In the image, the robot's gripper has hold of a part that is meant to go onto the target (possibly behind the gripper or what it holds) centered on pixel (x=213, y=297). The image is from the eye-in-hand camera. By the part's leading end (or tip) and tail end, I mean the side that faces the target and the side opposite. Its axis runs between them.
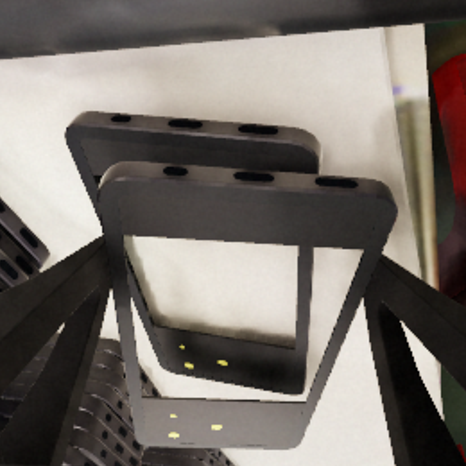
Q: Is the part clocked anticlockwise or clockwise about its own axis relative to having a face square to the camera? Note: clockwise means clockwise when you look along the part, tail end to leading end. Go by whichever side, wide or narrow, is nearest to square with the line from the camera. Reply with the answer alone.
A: Clockwise
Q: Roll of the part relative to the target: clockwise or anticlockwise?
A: Clockwise
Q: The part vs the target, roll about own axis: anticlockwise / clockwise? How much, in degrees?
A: 8.3 degrees clockwise
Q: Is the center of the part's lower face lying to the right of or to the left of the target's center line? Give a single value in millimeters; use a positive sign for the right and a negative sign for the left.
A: 10.6
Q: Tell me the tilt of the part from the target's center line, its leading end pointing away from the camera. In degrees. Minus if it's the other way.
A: 5.7
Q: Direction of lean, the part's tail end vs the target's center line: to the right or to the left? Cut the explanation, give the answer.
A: Right
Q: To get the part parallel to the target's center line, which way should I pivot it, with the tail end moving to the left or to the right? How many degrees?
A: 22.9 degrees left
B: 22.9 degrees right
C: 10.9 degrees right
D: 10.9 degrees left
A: D
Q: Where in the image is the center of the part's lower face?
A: [231, 341]
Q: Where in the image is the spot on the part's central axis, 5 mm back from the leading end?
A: [230, 354]
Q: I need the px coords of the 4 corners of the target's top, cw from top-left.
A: [53, 120], [323, 143], [305, 399], [161, 372]
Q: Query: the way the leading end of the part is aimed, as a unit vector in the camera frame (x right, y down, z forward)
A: [-0.01, -0.62, 0.78]
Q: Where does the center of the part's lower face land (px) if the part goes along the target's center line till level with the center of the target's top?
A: [240, 303]
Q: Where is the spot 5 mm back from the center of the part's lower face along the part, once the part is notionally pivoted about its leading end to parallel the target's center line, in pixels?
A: [227, 355]
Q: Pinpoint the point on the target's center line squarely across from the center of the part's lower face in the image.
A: [202, 335]
